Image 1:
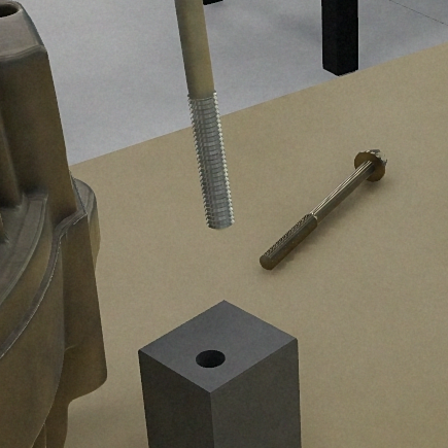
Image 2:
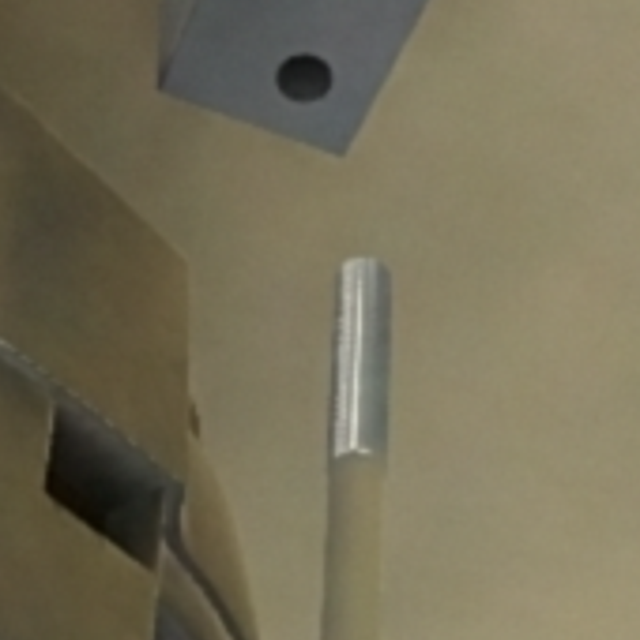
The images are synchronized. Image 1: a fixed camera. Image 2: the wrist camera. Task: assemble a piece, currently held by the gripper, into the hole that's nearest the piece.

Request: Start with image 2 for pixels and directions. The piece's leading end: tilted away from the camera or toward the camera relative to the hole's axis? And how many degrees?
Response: 0°
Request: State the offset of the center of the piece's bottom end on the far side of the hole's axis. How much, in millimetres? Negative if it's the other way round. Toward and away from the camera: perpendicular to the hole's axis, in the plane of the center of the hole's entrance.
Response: 0.9
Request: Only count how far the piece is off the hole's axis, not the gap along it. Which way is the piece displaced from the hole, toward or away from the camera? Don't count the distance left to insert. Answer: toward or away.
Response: away
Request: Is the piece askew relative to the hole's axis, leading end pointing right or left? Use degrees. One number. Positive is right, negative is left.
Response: 4
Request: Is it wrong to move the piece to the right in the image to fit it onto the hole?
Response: Yes
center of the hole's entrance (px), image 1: (210, 358)
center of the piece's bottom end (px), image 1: (221, 225)
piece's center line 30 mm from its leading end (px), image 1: (196, 59)
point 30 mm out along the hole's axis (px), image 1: (199, 216)
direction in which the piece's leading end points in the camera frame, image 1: [0.13, 0.87, 0.48]
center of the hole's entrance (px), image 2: (304, 78)
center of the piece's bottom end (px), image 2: (364, 274)
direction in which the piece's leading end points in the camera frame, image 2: [0.00, -0.72, 0.69]
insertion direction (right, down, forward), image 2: [-0.07, -0.72, 0.69]
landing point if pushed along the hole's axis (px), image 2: (348, 84)
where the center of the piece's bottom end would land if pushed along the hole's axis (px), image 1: (230, 365)
